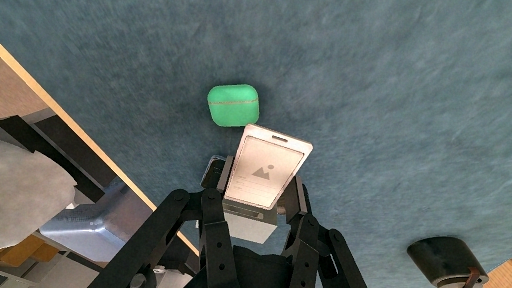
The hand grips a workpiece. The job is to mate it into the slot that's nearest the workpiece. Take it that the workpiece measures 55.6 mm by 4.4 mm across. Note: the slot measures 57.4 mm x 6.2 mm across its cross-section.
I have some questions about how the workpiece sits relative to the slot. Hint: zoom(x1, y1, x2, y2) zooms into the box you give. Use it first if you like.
zoom(190, 120, 310, 240)
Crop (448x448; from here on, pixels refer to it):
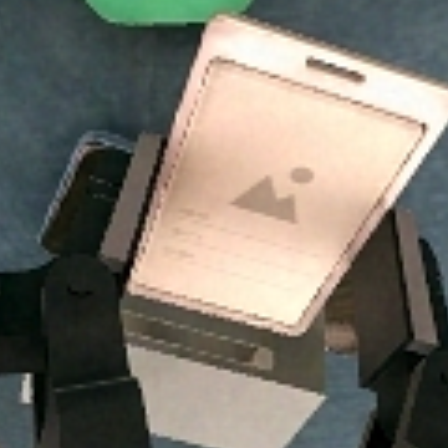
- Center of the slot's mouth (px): (171, 334)
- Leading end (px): (211, 308)
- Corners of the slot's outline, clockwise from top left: (83, 301), (259, 348), (258, 366), (77, 319)
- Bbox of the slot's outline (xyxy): [77, 301, 259, 366]
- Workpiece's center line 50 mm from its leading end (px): (269, 194)
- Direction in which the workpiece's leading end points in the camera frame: [-0.31, 0.77, 0.56]
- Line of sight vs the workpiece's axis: 36°
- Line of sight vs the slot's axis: 32°
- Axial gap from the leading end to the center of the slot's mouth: 18 mm
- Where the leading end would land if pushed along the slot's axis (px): (195, 341)
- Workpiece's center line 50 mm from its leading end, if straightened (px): (267, 196)

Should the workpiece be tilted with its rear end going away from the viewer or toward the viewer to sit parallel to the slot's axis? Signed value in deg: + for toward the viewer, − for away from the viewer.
1

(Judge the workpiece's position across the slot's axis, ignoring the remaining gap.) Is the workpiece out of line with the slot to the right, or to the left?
right
